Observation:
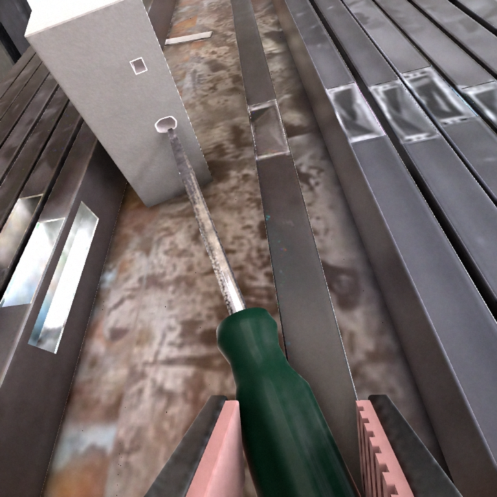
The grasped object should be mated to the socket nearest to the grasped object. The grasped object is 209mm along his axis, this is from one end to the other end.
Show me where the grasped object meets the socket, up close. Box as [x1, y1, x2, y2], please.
[100, 80, 200, 180]
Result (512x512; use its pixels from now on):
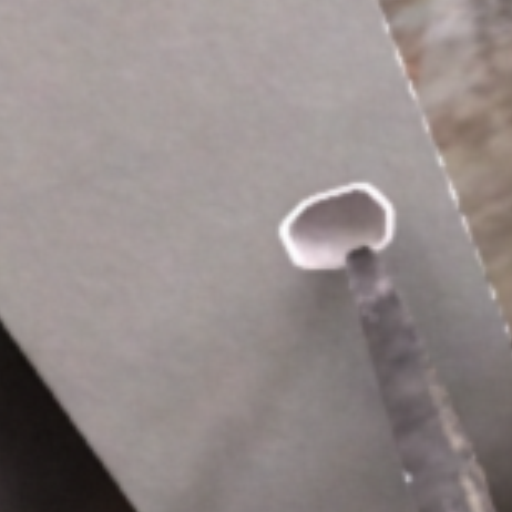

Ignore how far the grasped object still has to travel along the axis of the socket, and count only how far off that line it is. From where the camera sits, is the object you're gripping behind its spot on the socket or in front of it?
Behind

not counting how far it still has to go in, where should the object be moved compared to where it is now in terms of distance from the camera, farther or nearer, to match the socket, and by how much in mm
nearer, 2.8 mm

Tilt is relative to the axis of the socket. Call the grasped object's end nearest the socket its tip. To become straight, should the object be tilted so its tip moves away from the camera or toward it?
It should be tilted so its tip moves toward the camera.

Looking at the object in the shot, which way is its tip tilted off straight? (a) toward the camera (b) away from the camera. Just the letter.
b

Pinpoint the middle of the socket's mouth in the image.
[339, 227]

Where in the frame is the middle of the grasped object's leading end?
[359, 251]

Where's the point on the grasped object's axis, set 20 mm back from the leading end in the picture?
[393, 344]

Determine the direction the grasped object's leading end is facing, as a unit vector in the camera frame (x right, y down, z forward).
[-0.34, -0.71, 0.61]

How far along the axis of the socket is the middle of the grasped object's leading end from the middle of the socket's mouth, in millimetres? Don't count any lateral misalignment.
0.7 mm

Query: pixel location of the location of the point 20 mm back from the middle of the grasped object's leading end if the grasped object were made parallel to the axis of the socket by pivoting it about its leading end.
[394, 351]

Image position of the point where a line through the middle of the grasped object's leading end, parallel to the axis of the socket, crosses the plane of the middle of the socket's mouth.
[357, 248]
